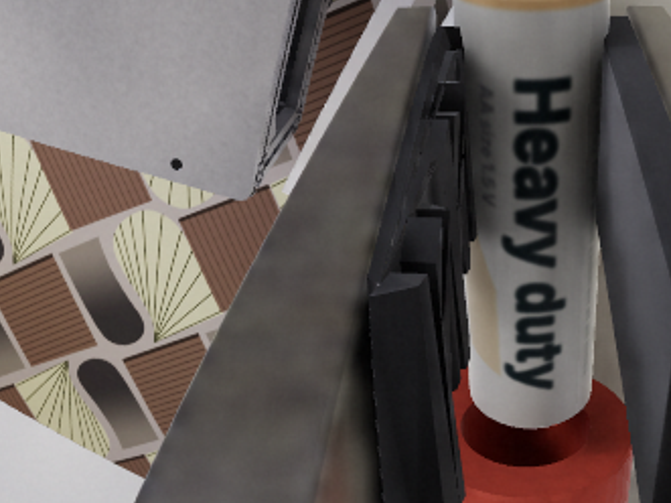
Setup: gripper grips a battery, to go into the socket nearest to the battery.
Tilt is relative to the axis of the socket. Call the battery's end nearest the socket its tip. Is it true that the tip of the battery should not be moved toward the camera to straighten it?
No
